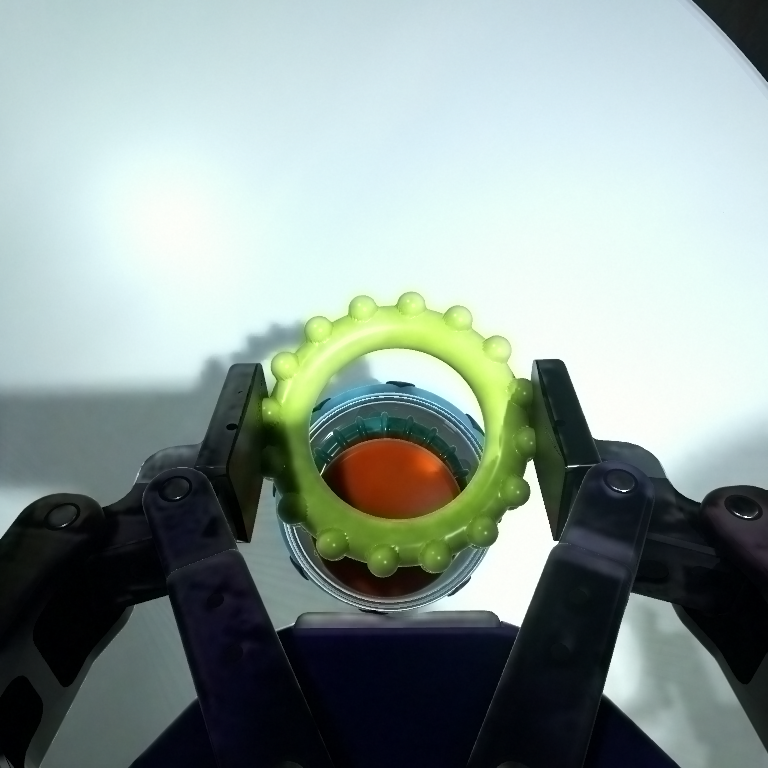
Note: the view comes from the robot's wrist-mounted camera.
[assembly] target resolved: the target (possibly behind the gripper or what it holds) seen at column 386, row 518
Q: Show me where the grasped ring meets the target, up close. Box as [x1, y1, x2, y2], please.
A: [230, 210, 680, 660]
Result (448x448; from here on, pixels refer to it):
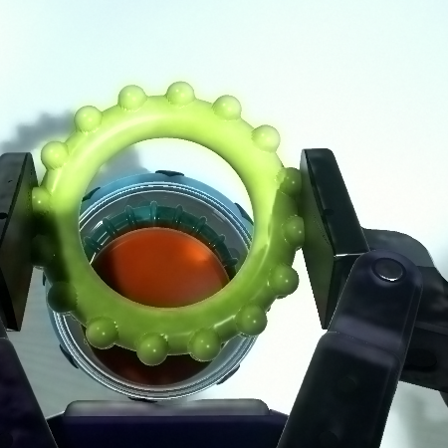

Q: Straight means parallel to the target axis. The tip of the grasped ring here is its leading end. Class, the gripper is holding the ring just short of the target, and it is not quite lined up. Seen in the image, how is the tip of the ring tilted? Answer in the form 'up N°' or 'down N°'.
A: down 7°

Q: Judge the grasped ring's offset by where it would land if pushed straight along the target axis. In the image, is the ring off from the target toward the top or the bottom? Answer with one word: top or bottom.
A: top

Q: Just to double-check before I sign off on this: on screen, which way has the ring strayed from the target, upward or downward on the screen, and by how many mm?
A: Upward, 20.4 mm

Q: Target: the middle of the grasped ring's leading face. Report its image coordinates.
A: (166, 225)

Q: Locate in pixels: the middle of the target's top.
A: (156, 306)

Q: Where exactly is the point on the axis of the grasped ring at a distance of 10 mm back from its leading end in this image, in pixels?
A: (166, 218)

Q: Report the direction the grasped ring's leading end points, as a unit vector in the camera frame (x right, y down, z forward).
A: [0.01, 0.24, 0.97]

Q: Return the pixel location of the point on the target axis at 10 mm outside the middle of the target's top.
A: (155, 310)

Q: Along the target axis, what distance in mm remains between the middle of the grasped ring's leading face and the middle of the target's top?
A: Hard to tell when looking along the axis: probably 0 to 13 mm. A side view would help.

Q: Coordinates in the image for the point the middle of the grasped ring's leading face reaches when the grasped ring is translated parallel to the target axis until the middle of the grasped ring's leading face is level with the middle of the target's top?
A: (166, 226)

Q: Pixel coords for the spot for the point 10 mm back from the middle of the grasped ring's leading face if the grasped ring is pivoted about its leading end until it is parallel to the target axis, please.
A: (166, 223)
